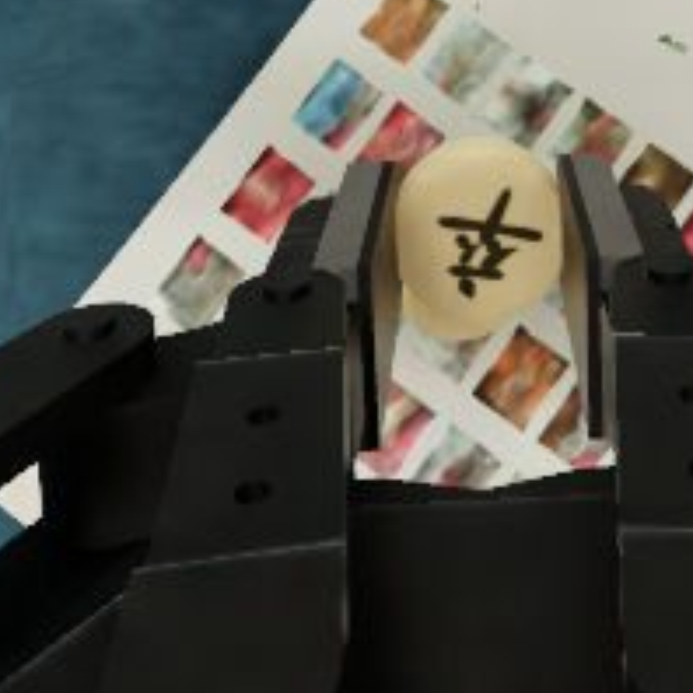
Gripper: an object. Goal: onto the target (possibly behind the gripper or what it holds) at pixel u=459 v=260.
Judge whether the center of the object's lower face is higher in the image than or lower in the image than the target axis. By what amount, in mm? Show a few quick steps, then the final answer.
Leading end at (479, 215), target at (459, 260)
Gap along the axis ≈ 15.3 mm
Pushed straight on, it lands at (480, 208)
Its miss has a component of 51.8 px toward the top of the picture
Scale that way ≈ 6.33 px/mm
Offset = 51.8 / 6.33 = 8.2 mm
So: Higher, 8.2 mm
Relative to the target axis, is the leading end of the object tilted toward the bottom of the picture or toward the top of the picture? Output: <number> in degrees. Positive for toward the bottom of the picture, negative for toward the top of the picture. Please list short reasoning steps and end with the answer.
Leading end at (479, 215)
10 mm back along its center line: (479, 242)
If it were straight, that would be at (478, 221)
The difference has a component of 22.0 px toward the bottom of the picture
At about 7.33 px/mm, that's 22.0 / 7.33 = 3.0 mm
Its back end leans asin(3.0 / 10) = 17° that way, so its leading end points toward the top of the picture
So: -17
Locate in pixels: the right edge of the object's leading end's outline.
(563, 214)
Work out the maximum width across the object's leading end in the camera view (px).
170 px
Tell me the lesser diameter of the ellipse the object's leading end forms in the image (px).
161 px
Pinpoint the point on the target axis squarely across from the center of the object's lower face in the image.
(455, 272)
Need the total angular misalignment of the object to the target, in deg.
18 degrees
